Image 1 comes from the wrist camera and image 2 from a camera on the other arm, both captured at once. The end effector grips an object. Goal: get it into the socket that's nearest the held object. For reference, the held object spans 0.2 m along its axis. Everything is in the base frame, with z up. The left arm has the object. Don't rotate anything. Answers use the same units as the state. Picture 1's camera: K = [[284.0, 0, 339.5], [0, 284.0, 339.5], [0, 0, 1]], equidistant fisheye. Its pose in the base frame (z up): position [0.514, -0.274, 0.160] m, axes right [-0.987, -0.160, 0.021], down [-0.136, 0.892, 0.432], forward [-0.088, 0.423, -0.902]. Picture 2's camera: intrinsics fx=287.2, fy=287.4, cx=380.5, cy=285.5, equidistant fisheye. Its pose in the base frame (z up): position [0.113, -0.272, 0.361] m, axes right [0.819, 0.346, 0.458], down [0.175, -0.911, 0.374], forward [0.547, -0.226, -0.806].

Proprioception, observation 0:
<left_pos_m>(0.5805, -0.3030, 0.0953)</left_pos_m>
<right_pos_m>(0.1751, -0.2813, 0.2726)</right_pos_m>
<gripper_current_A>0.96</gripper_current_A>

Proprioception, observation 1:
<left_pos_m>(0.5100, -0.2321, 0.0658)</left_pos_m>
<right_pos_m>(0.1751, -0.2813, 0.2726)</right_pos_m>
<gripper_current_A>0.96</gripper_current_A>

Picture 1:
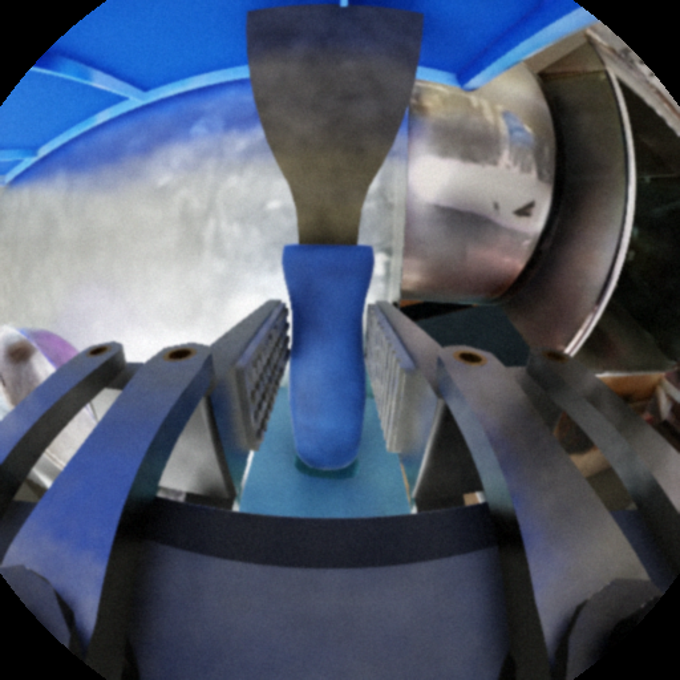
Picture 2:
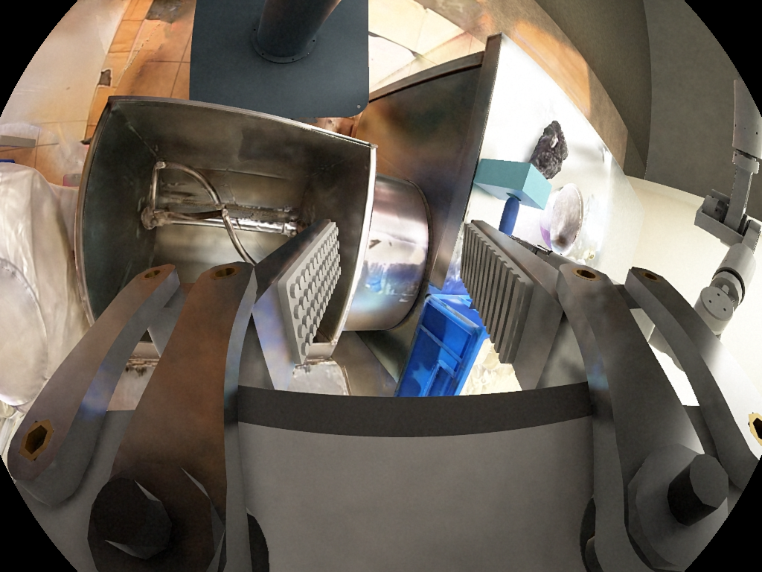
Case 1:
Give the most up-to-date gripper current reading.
0.96 A

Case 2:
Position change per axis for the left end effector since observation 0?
(-0.0705, 0.0709, -0.0295)

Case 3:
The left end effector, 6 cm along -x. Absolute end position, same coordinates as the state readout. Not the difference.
(0.4500, -0.2321, 0.0658)
